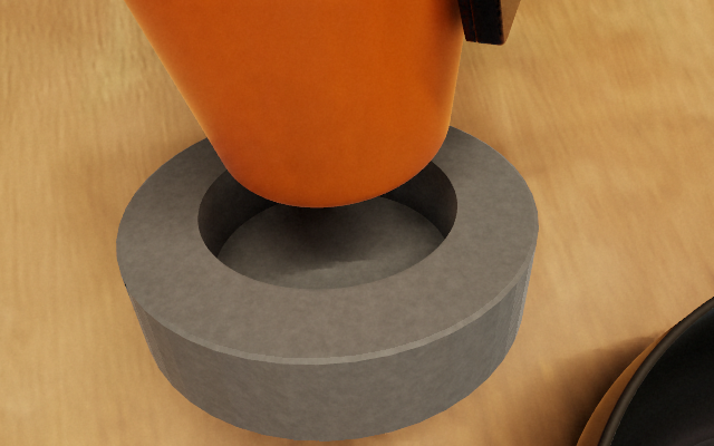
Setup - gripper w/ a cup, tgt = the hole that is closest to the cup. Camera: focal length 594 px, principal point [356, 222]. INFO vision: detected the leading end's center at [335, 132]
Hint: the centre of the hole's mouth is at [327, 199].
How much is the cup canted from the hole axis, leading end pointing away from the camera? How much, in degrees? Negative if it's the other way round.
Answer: 10
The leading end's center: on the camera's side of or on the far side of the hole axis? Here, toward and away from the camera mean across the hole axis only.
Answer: Far side
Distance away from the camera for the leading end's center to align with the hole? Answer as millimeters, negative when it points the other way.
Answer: -7.1
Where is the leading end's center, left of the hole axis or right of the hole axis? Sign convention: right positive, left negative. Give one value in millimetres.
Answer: 3.1
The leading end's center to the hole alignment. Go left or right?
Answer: Left
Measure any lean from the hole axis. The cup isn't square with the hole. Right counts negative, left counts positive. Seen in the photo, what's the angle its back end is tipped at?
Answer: 6°
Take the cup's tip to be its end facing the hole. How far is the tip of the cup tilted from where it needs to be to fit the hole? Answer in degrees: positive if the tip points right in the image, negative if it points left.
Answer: +6°
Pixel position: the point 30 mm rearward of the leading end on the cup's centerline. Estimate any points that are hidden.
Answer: [313, 23]
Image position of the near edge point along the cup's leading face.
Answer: [343, 210]
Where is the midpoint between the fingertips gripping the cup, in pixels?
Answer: [261, 26]
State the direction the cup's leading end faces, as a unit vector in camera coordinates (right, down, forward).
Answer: [0.12, 0.66, 0.74]
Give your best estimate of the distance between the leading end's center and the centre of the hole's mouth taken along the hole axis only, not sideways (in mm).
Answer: 15.4 mm
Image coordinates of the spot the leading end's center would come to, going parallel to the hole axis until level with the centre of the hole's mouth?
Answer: [338, 183]
